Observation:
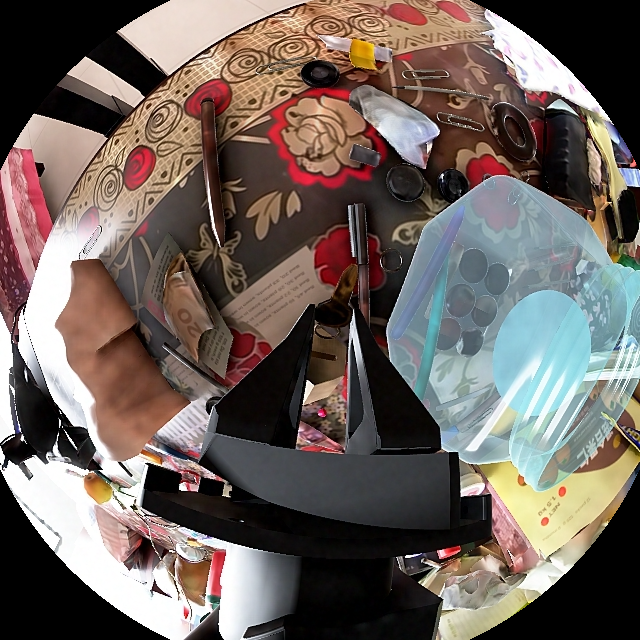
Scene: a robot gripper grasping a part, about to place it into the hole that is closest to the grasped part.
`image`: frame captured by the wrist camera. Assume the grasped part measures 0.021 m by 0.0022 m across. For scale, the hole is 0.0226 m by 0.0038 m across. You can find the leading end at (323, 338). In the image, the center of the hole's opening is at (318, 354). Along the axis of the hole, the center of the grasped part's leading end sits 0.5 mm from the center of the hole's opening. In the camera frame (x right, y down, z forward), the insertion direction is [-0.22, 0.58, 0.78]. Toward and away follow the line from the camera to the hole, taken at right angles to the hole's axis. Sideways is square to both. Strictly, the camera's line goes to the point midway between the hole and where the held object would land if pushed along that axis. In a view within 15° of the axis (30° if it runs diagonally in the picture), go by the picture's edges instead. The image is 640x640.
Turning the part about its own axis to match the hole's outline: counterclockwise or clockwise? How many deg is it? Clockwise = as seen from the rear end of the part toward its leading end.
counterclockwise, 1 deg
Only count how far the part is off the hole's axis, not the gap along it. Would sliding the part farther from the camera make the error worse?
Yes
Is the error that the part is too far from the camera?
Yes
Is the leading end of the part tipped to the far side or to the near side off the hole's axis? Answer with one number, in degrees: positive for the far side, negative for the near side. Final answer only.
-1
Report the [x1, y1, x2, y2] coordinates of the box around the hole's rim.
[297, 348, 337, 360]
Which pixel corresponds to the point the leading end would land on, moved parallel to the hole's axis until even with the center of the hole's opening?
(323, 338)
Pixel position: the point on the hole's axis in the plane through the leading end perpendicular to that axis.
(318, 354)
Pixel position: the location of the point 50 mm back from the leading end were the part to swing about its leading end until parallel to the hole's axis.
(351, 276)
